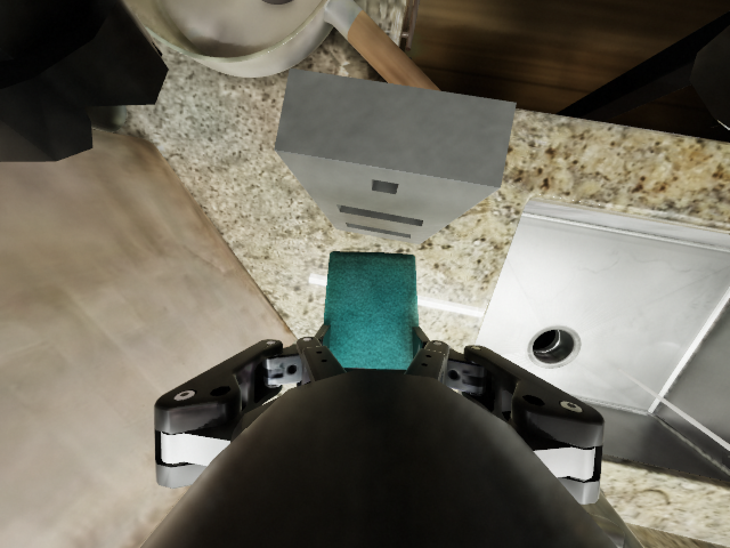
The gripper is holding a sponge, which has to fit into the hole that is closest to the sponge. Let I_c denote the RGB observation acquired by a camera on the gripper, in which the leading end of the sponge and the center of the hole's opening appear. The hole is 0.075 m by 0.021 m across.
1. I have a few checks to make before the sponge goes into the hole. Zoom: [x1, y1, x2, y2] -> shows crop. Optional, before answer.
[270, 180, 520, 430]
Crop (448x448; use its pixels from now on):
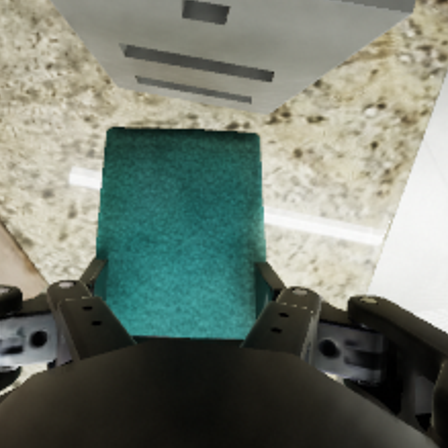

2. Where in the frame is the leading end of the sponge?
(184, 134)

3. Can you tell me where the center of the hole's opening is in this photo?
(198, 63)

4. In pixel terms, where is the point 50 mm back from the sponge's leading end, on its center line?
(183, 240)

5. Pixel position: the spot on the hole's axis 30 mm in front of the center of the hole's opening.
(186, 125)

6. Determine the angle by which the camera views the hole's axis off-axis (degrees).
74°

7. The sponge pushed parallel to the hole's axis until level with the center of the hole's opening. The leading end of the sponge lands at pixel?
(198, 64)

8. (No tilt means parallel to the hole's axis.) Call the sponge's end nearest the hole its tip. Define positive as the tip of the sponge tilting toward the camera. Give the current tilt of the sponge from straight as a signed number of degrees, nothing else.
-15

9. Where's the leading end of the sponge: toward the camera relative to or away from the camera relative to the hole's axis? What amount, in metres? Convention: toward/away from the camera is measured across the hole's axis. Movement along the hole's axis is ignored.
Can't tell exactly from this view: probably between 0.0100 m toward and 0.0050 m away. I'd look again from closer, or from another side.

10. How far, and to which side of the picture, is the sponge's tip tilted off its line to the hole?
9° to the left

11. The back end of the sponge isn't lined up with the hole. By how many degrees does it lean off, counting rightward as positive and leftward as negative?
+9°
